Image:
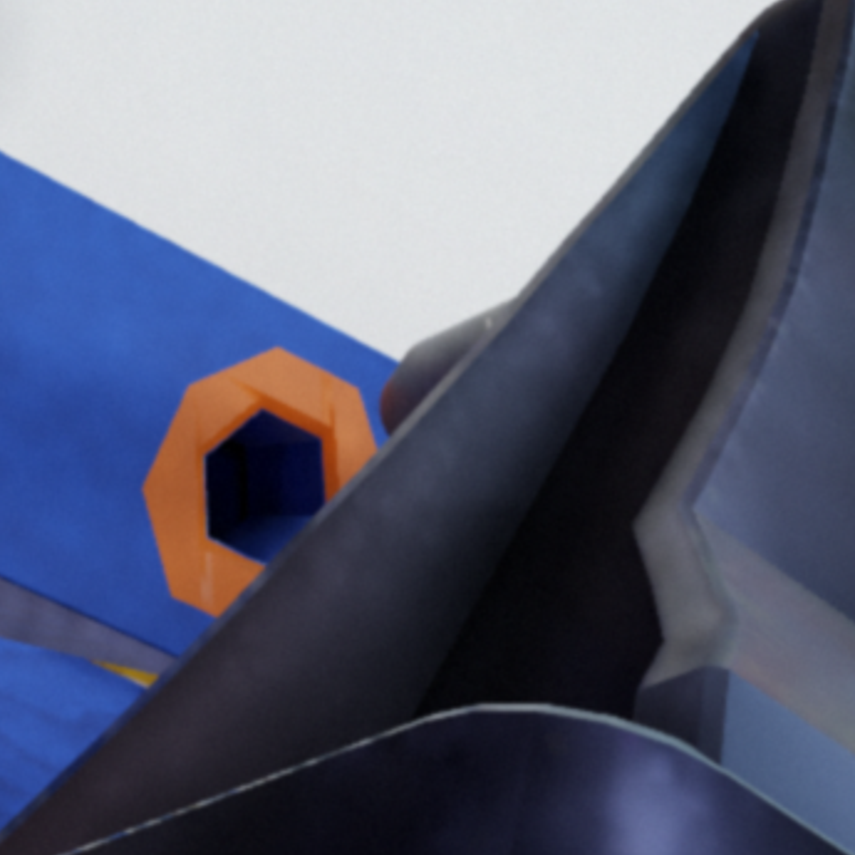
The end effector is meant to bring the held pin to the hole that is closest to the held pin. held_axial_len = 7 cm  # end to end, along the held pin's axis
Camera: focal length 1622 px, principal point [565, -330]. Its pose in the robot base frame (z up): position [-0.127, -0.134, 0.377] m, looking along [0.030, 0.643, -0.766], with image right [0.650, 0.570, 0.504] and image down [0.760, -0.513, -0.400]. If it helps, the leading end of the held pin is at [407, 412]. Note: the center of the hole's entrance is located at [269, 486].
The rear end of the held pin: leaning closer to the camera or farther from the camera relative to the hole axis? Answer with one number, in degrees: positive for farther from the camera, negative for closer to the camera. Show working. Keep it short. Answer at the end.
Leading end at [407, 412]
10 mm back along its center line: [478, 381]
If it were straight, that would be at [458, 406]
The difference has a component of 23.2 px farther from the camera
At about 10.52 px/mm, that's 23.2 / 10.52 = 2.2 mm
Its rear end leans asin(2.2 / 10) = 13° that way, so its leading end points closer to the camera
Final answer: 13
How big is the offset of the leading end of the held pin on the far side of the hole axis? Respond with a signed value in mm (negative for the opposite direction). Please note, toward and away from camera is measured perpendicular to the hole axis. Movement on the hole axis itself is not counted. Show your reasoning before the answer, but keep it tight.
Leading end at [407, 412], hole at [269, 486]
Gap along the axis ≈ 13.9 mm
Pushed straight in, it lands at [345, 419]
Its miss has a component of 76.0 px farther from the camera
Scale that way ≈ 10.05 px/mm
Offset = 76.0 / 10.05 = 7.6 mm
Final answer: 7.6
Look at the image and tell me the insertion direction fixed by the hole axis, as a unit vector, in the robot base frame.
[0.00, 0.00, -1.00]
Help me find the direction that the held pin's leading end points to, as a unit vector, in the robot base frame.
[-0.02, -0.29, -0.96]
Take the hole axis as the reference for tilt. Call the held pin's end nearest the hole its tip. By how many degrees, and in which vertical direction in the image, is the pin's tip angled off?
10° down
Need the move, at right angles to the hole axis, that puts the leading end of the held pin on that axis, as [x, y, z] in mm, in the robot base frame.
[-1.5, -9.0, 0.0]
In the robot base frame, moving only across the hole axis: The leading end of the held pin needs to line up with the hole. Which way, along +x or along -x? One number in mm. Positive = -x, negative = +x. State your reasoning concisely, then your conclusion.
Move down in the image ≈ 5.2 mm, along [0.72, -0.69, 0.00]
Move farther from the camera ≈ -7.6 mm, along [0.69, 0.72, 0.00]
x: 5.2 × 0.72 + -7.6 × 0.69 = -1.5 mm
Final answer: 1.5
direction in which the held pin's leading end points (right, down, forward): [-0.66, 0.51, 0.55]
